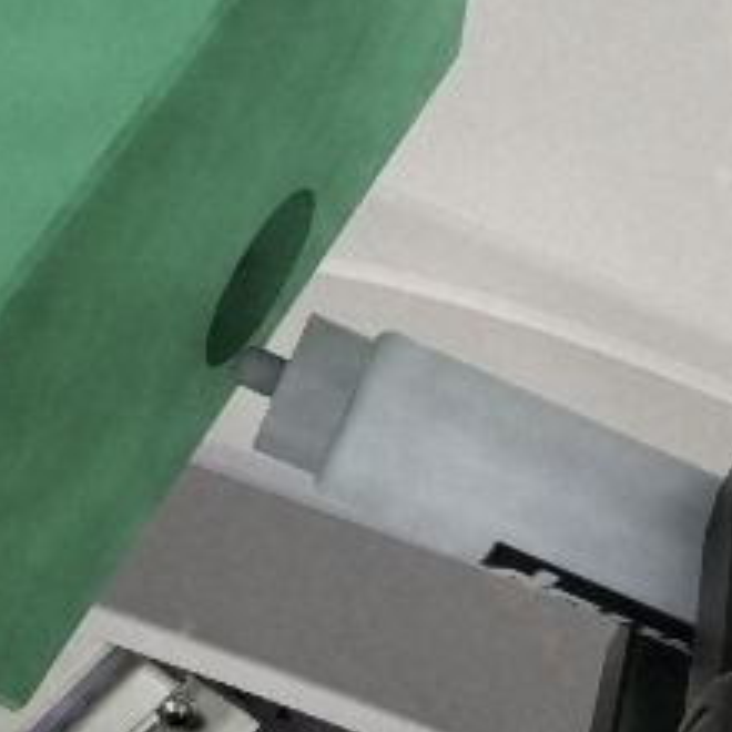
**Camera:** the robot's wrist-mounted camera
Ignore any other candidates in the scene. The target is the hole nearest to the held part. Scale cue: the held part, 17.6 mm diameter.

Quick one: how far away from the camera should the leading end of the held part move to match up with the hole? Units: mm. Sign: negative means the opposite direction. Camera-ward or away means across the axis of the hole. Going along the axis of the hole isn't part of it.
8.0

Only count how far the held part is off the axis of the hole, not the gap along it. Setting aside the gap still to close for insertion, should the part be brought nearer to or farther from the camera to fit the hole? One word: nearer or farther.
farther

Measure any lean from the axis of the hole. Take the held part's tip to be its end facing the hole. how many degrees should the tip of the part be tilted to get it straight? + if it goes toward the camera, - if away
-11°

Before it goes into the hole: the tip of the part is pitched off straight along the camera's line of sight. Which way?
Toward the lens

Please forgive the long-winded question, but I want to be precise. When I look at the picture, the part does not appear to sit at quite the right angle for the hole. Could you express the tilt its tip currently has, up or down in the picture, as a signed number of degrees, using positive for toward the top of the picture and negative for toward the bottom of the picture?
-5°

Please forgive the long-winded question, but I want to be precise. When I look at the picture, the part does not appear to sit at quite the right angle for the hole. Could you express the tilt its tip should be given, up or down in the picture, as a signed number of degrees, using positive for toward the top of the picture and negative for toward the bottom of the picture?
+5°

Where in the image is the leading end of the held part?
(233, 359)

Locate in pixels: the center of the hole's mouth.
(261, 278)

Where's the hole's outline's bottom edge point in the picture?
(210, 367)

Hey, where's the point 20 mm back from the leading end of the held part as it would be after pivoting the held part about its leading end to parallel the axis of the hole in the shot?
(416, 460)

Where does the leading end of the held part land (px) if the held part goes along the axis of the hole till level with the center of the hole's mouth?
(200, 341)
